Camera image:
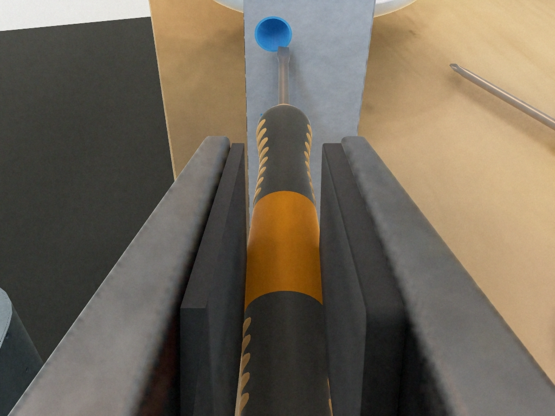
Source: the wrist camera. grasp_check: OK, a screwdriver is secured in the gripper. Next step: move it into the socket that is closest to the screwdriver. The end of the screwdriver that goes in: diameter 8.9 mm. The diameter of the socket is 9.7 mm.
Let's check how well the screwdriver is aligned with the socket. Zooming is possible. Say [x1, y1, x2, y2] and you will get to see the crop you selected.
[230, 0, 340, 110]
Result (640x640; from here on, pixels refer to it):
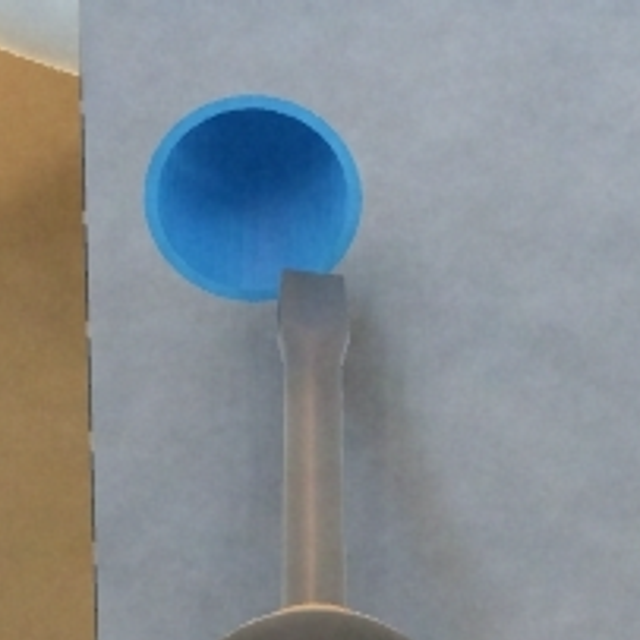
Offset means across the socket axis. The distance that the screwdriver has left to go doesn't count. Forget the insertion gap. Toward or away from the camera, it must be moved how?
Toward the camera
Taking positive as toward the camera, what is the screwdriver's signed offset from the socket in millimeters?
-2.5 mm
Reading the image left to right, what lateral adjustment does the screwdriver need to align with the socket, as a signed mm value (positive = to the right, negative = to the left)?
-3.1 mm
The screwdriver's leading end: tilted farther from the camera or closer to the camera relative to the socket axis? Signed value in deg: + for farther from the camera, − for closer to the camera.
1
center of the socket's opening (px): (252, 200)
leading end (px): (312, 278)
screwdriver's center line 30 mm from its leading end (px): (316, 591)
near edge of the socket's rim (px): (254, 107)
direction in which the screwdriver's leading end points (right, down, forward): [0.00, -0.67, 0.74]
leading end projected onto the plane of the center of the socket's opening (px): (312, 248)
